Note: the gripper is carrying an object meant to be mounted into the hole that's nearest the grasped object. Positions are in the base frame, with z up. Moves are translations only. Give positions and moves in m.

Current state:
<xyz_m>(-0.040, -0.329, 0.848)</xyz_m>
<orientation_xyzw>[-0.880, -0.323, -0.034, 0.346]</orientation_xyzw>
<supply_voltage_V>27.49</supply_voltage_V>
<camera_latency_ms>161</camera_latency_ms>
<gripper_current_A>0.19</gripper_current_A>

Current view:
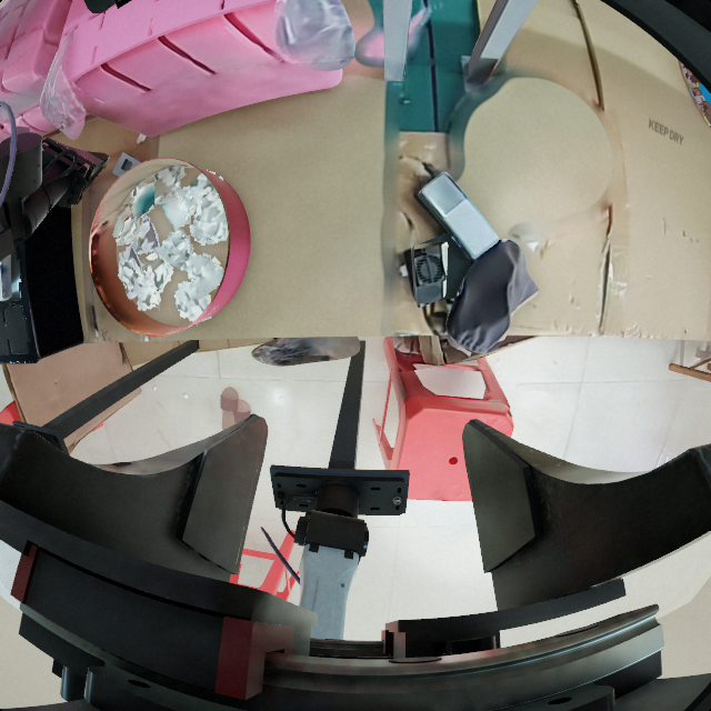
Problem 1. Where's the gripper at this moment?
(-0.040, -0.329, 0.848)
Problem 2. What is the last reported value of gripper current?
0.19 A
